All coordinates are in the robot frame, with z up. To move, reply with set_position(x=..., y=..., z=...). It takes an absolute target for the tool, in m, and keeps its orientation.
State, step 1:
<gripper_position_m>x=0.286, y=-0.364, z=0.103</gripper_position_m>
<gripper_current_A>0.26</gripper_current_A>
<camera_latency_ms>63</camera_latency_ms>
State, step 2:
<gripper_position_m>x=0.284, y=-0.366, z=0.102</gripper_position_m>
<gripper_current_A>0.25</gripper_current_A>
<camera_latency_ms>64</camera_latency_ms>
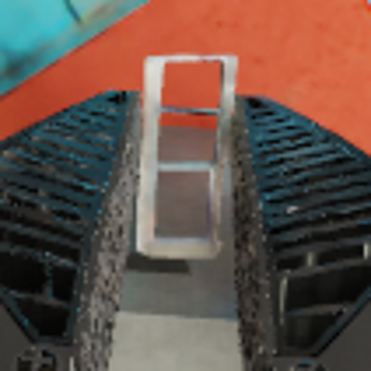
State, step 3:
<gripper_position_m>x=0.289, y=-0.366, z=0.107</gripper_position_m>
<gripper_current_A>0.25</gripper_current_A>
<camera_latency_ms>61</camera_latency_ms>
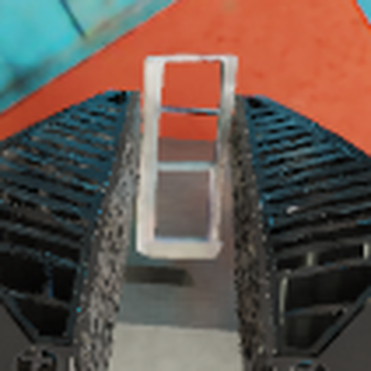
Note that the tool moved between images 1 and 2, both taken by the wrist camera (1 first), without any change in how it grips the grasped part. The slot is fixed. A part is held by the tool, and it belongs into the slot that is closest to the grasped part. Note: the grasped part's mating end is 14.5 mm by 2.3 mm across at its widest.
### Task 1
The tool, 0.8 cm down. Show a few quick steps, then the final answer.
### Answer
Now at x=0.289, y=-0.366, z=0.107
Move by x=0.000, y=0.000, z=-0.008
x: 0.289 + 0.000 = 0.289
y: -0.366 + 0.000 = -0.366
z: 0.107 - 0.008 = 0.099
=> set_position(x=0.289, y=-0.366, z=0.099)
